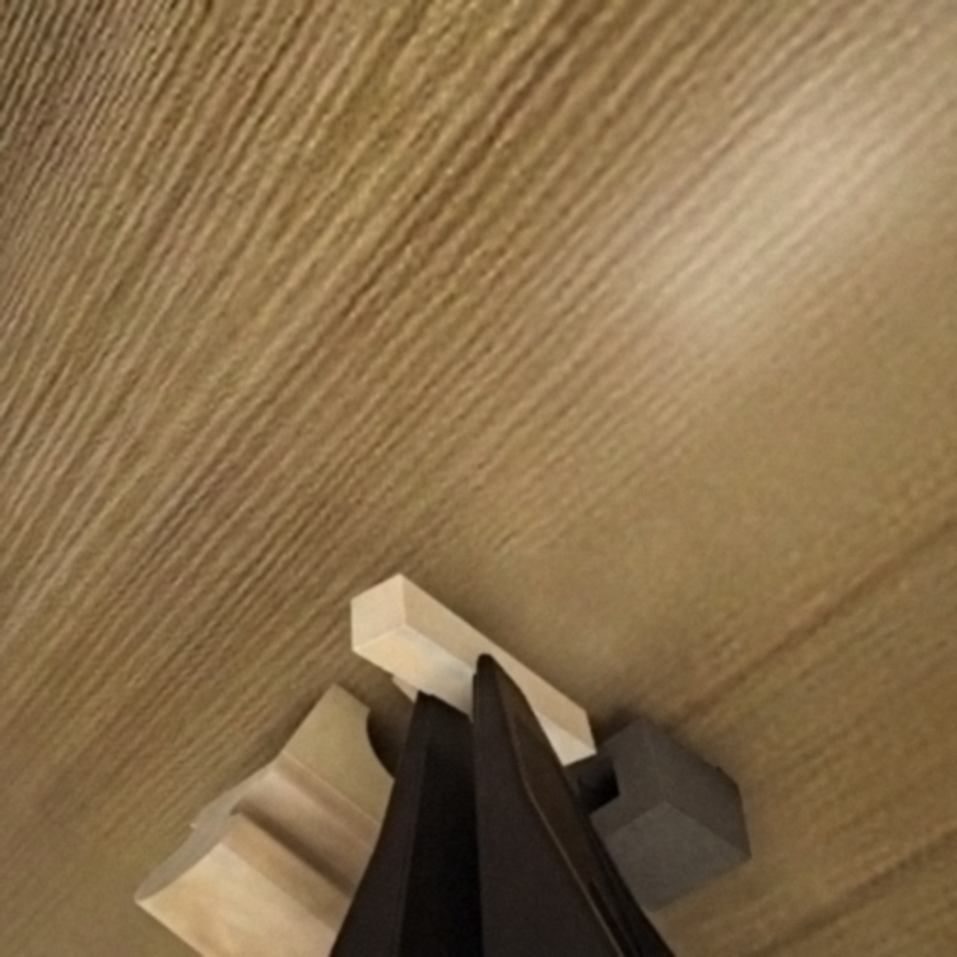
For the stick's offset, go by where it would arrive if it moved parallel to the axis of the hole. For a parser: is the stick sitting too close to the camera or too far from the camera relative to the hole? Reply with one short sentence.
It is too far from the camera.
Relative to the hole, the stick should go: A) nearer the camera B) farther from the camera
A
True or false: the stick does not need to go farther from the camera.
True
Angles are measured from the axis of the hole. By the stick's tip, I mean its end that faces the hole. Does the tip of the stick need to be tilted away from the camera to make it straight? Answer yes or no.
no
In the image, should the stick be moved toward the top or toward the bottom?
Bottom
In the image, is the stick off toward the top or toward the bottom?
Top
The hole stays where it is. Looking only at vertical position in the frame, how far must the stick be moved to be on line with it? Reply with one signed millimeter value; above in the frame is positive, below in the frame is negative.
-5 mm
